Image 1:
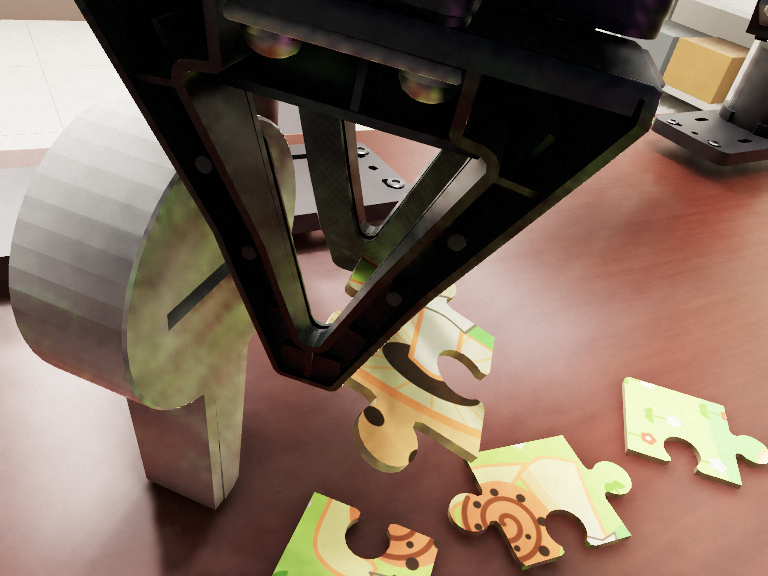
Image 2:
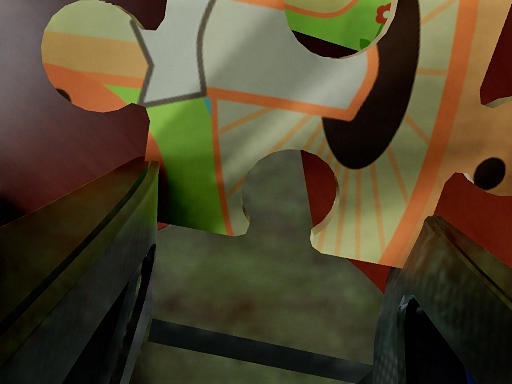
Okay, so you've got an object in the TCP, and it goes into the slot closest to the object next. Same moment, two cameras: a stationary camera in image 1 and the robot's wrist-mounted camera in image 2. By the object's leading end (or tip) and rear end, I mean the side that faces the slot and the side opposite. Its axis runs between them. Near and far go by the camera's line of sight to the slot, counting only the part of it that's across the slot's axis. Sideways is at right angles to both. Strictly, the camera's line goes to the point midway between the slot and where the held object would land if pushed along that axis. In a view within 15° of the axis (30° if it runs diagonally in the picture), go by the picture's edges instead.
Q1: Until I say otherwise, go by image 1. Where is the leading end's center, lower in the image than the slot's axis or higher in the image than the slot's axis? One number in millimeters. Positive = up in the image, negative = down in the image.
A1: 1.7
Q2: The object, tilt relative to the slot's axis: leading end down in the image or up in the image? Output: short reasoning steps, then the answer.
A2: Leading end at (339,299)
30 mm back along its center line: (447,369)
If it were straight, that would be at (465,344)
The difference has a component of 30.2 px down in the image
At about 4.46 px/mm, that's 30.2 / 4.46 = 6.8 mm
Its rear end leans asin(6.8 / 30) = 13° that way, so its leading end points up in the image
So: up
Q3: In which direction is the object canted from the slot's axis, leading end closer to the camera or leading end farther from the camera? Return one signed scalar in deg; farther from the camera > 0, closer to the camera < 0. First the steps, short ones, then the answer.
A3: If it were straight, the object would be seen about 75° from end-on
It's seen about 95° from end-on
Its rear end leans 95 - 75 = 20° farther from the camera, so its leading end points closer to the camera
So: -20
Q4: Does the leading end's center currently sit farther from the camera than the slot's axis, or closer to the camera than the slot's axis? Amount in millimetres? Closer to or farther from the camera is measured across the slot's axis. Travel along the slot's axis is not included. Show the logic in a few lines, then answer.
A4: Image 1: leading end at (339,299), slot at (227,267)
Image 2: leading end at (277,241), slot at (269,354)
Let g be the gap along the axis, d the offset away from image 1's camera, and s the offset downward in image 1
s ≈ -1.7 mm
In image 1 it looks 25.4 mm out along the axis: 0.91 g + 0.42 d = 25.4
In image 2 it looks -8.4 mm across the axis (right is positive): -0.98 d + 0.18 s = -8.4
Solving: g = 24.1 mm, d = 8.3 mm
So: farther, 8.3 mm
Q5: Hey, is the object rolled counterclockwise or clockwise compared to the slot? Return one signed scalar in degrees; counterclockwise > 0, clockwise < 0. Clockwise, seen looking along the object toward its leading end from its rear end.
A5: -3
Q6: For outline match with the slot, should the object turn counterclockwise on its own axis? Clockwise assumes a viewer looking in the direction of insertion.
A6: yes
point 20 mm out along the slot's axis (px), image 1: (309,297)
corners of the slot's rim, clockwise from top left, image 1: (167,314), (274,216), (273,231), (168,331)
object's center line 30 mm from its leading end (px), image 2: (332,27)
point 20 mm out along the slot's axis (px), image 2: (314,291)
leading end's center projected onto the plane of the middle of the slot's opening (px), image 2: (231,325)
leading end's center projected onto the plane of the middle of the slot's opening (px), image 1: (244,265)
